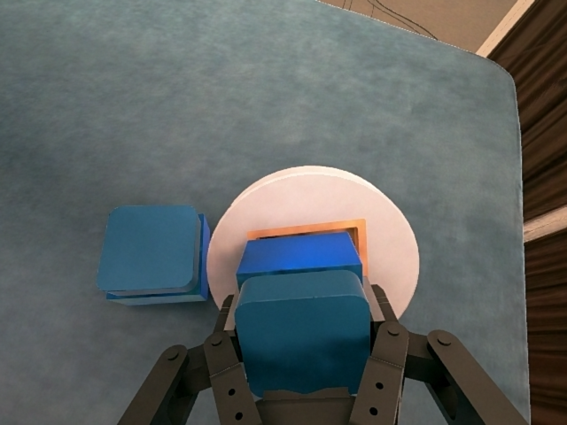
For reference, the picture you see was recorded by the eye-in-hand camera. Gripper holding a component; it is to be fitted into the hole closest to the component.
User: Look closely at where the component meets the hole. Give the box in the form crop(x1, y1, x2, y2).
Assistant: crop(210, 160, 420, 370)
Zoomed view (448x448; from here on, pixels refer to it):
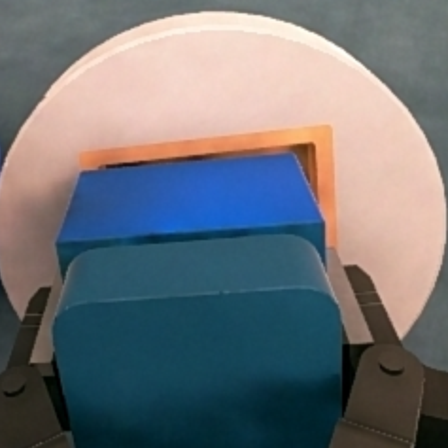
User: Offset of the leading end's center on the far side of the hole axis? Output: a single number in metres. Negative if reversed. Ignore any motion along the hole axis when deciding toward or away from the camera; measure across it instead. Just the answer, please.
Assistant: 0.0004
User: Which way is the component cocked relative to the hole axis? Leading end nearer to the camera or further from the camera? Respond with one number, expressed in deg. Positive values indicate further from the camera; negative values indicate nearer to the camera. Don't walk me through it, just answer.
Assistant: -1.0
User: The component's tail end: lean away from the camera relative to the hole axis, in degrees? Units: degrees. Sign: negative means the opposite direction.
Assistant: 1.0
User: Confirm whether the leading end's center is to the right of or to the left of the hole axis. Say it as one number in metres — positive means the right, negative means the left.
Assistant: -0.0063
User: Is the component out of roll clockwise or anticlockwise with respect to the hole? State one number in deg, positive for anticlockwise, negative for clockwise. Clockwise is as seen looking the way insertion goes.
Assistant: -1.4
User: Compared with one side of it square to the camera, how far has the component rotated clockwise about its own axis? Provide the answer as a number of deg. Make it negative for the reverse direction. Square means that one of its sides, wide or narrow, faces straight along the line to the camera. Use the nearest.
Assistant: -2.7
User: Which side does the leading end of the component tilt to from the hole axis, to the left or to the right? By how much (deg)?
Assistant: 0.2° left
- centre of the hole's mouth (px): [215, 248]
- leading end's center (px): [195, 254]
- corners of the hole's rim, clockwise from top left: [96, 165], [315, 141], [325, 324], [129, 341]
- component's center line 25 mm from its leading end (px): [197, 308]
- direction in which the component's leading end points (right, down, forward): [0.03, -0.35, 0.94]
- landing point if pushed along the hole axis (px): [195, 250]
